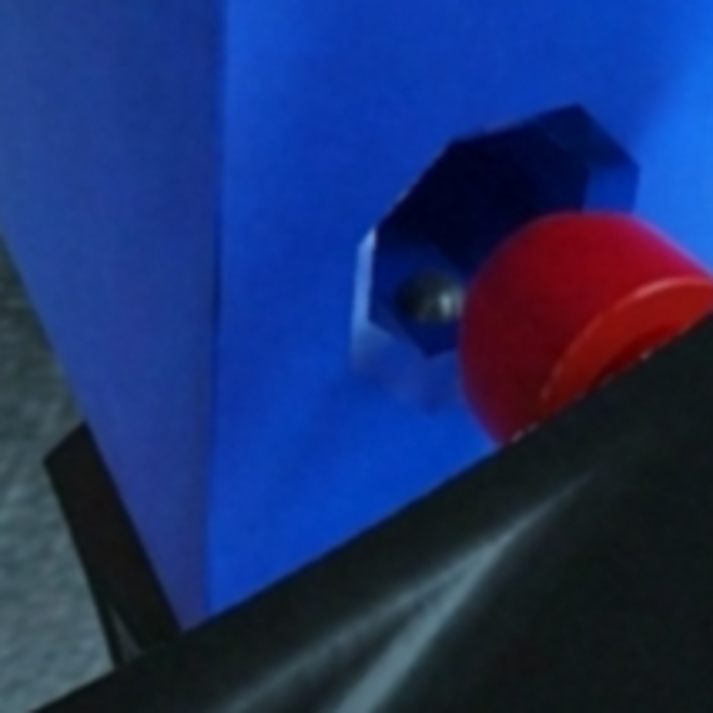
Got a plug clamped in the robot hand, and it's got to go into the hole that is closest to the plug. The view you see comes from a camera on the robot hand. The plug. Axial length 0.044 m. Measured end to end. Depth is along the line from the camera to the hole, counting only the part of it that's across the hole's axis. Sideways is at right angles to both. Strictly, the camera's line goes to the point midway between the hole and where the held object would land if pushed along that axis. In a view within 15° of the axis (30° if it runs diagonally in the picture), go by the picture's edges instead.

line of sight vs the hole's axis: 49.2°
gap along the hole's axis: 4 mm
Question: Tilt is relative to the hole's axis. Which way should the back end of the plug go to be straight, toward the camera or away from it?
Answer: Away from the camera, by 6.5°.
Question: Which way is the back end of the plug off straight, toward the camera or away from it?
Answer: Toward the camera, by 6.5°.
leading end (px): (541, 298)
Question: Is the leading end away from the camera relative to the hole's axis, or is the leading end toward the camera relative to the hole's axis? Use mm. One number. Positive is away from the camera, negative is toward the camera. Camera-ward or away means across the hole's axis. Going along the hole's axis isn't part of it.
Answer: 0
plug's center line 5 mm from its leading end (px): (584, 340)
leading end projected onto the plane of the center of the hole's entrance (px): (506, 263)
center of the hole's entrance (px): (501, 261)
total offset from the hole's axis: 1 mm
